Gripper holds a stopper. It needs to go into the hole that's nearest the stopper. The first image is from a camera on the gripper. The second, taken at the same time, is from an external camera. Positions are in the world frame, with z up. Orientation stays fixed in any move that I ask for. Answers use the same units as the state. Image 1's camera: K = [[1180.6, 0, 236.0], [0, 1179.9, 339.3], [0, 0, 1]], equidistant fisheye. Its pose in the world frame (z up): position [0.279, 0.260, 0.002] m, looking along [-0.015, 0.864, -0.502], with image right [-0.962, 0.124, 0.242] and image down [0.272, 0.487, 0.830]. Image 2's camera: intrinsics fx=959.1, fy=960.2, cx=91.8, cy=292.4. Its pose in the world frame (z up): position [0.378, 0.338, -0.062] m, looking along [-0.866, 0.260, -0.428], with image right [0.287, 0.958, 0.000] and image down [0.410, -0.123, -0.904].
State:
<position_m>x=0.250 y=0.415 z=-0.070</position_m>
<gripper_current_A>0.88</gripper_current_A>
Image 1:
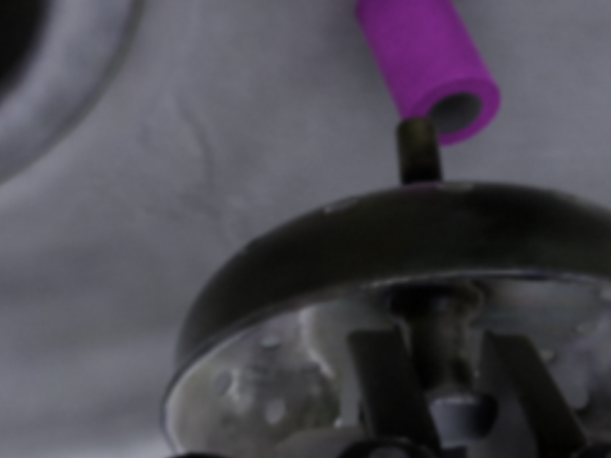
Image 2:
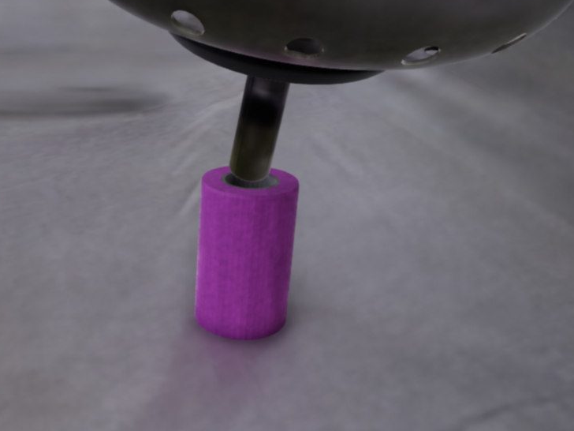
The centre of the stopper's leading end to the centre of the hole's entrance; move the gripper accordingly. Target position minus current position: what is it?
x=-0.008 y=0.005 z=-0.004
